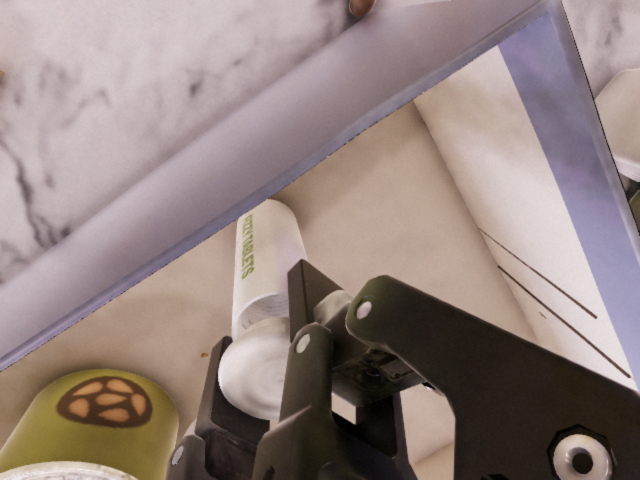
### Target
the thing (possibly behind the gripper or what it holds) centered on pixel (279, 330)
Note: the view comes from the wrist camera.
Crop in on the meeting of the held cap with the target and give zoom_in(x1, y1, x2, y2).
zoom_in(150, 240, 340, 430)
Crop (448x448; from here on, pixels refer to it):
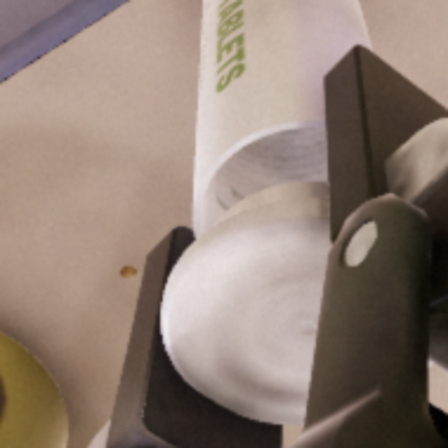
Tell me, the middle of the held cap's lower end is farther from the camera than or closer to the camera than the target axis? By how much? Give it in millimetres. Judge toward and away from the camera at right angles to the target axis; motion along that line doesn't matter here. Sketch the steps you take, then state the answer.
Leading end at (306, 266), target at (304, 214)
Gap along the axis ≈ 6.4 mm
Pushed straight in, it lands at (303, 235)
Its miss has a component of 20.5 px farther from the camera
Scale that way ≈ 5.88 px/mm
Offset = 20.5 / 5.88 = 3.5 mm
So: farther, 3.5 mm
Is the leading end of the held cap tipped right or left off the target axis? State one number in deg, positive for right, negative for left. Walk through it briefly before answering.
Leading end at (306, 266)
10 mm back along its center line: (307, 322)
If it were straight, that would be at (312, 320)
The difference has a component of 5.7 px left
At about 8.26 px/mm, that's 5.7 / 8.26 = 0.7 mm
Its rear end leans asin(0.7 / 10) = 4° that way, so its leading end points right
So: +4
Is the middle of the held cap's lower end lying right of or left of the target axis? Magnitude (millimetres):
left, 0.5 mm
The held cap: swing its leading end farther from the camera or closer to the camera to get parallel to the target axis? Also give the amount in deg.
farther, 1°
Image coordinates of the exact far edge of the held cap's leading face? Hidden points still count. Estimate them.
(315, 342)
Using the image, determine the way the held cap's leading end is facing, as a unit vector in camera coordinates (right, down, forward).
[-0.09, -0.45, 0.89]
